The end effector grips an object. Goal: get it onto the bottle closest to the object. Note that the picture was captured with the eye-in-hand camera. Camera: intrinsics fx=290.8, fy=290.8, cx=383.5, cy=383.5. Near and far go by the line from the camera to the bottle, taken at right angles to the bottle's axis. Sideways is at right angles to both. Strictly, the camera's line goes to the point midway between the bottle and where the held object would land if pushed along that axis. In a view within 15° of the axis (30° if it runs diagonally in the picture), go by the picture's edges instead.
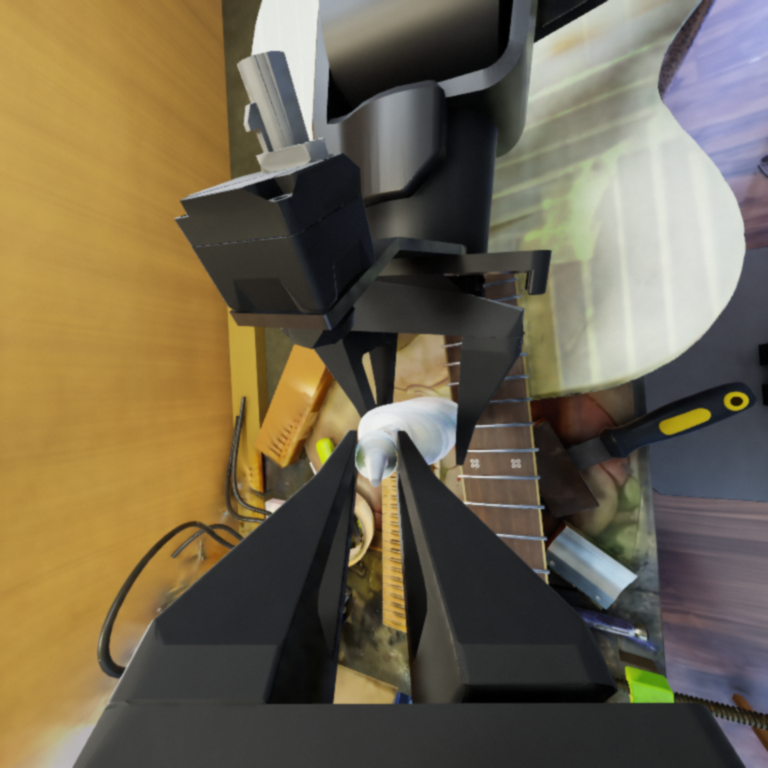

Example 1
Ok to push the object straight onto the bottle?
Not yet. Tilt the object's back end 12 deg up in the image and 22 deg away from the camera, pivoting on its leading end. Shift the object 2.1 mm up in the image and 1.5 mm toward the camera. Then slide it straight on.

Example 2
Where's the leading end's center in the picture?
(376, 450)

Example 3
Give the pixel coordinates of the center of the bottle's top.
(383, 441)

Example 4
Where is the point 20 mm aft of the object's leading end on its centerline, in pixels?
(376, 466)

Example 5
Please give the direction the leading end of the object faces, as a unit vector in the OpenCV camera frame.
[-0.01, -0.02, 1.00]

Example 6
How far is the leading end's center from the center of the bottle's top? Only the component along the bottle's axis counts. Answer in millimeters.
6.0 mm

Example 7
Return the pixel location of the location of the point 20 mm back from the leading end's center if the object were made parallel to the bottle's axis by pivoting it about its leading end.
(351, 464)

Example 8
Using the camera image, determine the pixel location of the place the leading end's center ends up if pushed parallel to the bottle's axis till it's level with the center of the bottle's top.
(383, 447)
